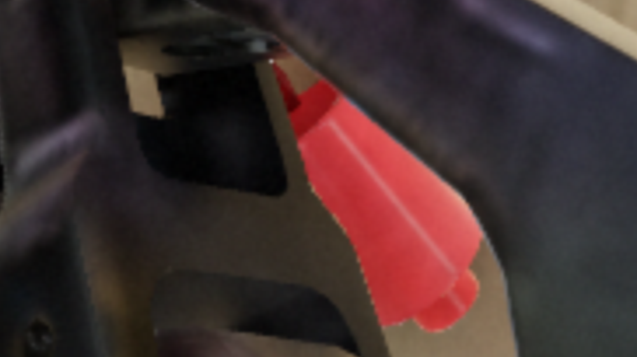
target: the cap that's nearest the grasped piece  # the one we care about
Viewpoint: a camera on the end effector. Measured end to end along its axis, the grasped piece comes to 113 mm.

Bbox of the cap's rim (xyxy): [258, 78, 343, 156]
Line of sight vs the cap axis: 75°
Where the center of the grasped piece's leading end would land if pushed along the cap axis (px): (305, 120)
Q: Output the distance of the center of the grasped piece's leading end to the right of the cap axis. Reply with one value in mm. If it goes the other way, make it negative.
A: 0.1
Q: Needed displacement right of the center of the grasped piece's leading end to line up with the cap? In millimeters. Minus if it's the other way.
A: -0.1
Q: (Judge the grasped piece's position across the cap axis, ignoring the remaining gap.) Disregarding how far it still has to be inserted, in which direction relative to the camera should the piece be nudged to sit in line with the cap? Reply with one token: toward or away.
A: away
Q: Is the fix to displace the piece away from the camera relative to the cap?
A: Yes
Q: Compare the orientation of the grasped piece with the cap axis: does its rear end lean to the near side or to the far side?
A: Near side
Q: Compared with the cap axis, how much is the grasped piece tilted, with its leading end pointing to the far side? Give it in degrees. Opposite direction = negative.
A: 9
